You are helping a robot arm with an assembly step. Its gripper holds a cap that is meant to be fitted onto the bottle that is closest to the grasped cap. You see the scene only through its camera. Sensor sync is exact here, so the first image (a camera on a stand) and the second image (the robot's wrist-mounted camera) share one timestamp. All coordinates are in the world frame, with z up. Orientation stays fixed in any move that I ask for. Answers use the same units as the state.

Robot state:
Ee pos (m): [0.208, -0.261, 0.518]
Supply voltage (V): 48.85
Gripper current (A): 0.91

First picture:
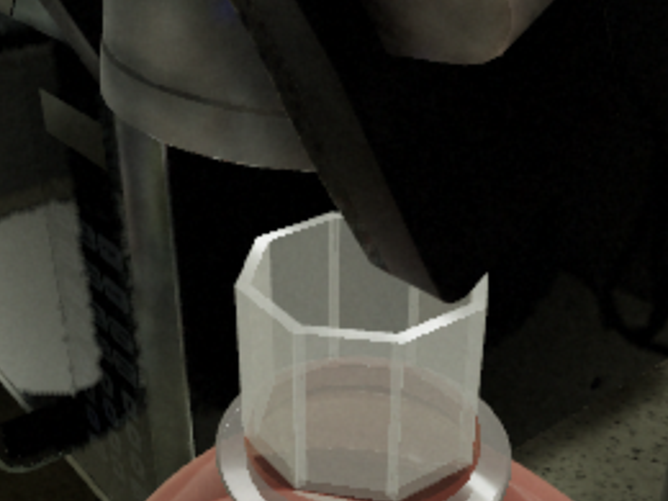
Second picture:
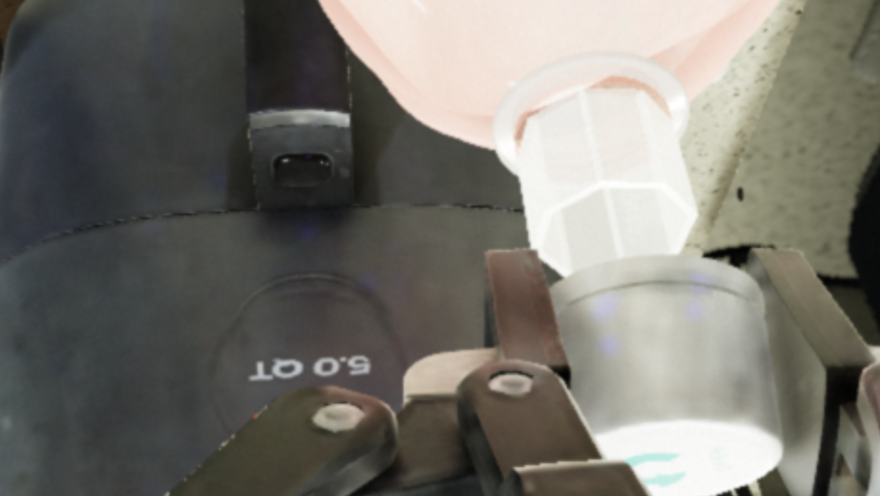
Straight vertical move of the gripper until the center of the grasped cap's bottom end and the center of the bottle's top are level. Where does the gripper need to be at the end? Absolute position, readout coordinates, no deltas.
[0.208, -0.261, 0.497]
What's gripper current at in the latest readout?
0.91 A
